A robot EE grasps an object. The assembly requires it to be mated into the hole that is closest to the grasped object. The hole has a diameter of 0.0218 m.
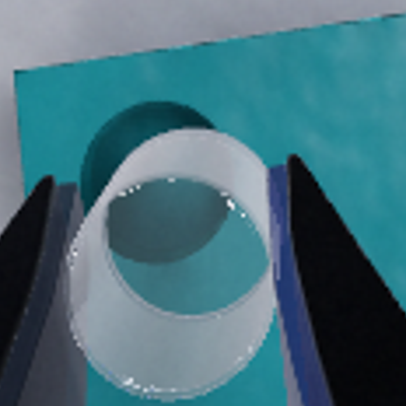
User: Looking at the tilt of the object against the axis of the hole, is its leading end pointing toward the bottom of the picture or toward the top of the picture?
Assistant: up

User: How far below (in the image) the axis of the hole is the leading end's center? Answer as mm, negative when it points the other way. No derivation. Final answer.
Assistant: 0.5
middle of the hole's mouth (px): (157, 181)
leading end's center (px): (192, 223)
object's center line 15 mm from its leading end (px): (179, 257)
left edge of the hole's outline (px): (79, 181)
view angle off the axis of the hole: 9°

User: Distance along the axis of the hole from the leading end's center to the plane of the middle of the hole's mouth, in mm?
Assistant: Unclear when looking along the axis: probably 17 to 34 mm. A side view would help.
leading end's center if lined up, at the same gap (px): (131, 218)
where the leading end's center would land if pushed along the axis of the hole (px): (205, 184)
